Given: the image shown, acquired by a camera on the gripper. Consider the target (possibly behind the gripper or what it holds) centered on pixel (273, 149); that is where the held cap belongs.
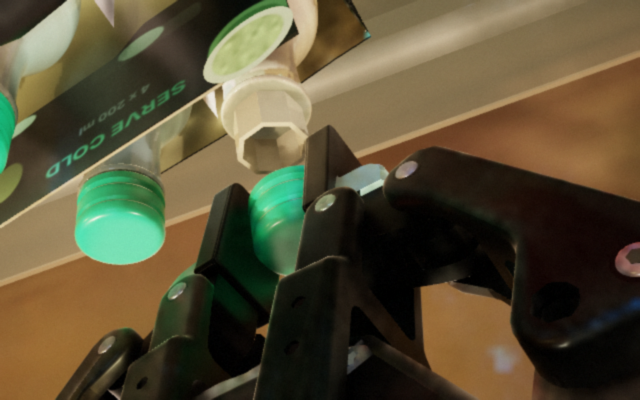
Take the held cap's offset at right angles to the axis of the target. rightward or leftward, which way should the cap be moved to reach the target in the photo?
leftward
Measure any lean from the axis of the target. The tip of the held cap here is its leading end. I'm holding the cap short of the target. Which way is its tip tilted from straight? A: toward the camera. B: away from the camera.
B
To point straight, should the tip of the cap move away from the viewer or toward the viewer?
toward
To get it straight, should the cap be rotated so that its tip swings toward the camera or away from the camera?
Toward the camera
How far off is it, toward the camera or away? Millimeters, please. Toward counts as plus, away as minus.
-6.5 mm
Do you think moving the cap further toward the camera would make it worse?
No
